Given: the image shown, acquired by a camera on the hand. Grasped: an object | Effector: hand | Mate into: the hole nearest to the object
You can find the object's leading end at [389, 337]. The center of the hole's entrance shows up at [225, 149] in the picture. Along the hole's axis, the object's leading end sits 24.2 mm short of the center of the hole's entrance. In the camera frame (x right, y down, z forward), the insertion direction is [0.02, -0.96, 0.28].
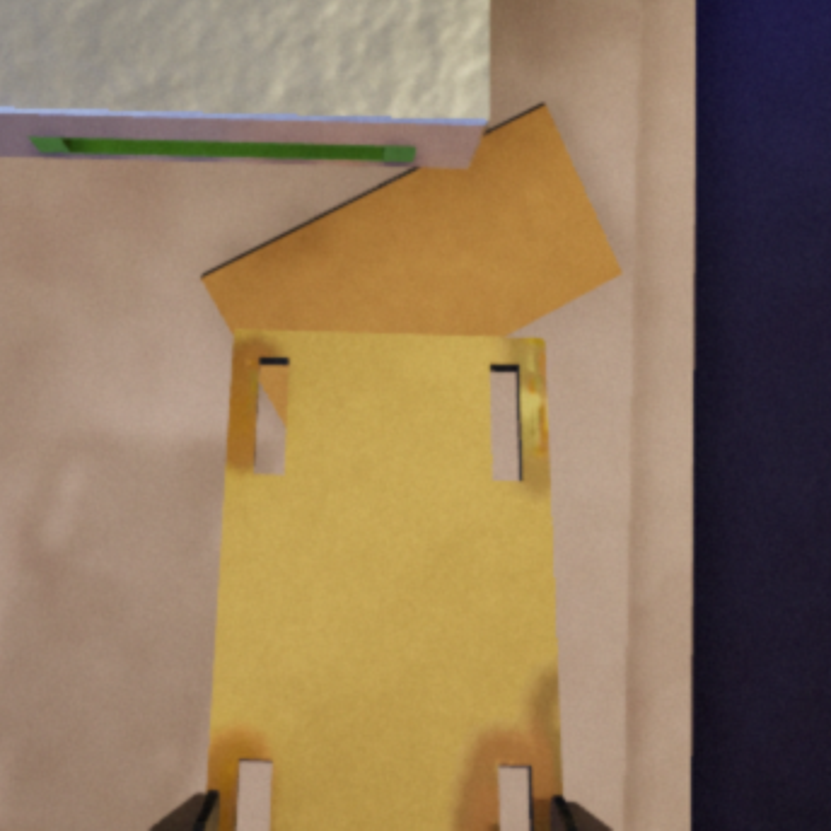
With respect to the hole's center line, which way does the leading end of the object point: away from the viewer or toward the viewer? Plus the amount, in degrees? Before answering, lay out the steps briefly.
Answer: If it were straight, the object would be seen about 84° from end-on
It's seen about 72° from end-on
Its back end leans 84 - 72 = 12° toward the viewer, so its leading end points away from the viewer
=> Away, 12°

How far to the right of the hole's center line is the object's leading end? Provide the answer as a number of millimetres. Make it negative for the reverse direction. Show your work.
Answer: Leading end at [389, 337], hole at [225, 149]
Gap along the axis ≈ 24.2 mm
Pushed straight in, it lands at [392, 133]
Its miss has a component of 166.9 px to the right
Scale that way ≈ 8.14 px/mm
Offset = 166.9 / 8.14 = 20.5 mm
=> 20.5

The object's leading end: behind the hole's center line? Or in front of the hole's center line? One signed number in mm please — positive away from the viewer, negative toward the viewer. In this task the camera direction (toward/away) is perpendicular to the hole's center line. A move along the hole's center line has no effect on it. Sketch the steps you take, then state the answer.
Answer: Leading end at [389, 337], hole at [225, 149]
Gap along the axis ≈ 24.2 mm
Pushed straight in, it lands at [392, 133]
Its miss has a component of 21.2 px toward the viewer
Scale that way ≈ 1.86 px/mm
Offset = 21.2 / 1.86 = 11.4 mm
=> -11.4

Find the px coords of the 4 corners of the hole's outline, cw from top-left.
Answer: [60, 138], [384, 146], [382, 159], [70, 152]

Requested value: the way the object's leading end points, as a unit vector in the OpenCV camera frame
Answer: [0.02, -0.88, 0.48]

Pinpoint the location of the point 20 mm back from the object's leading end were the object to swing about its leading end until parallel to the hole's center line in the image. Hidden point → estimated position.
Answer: [386, 518]
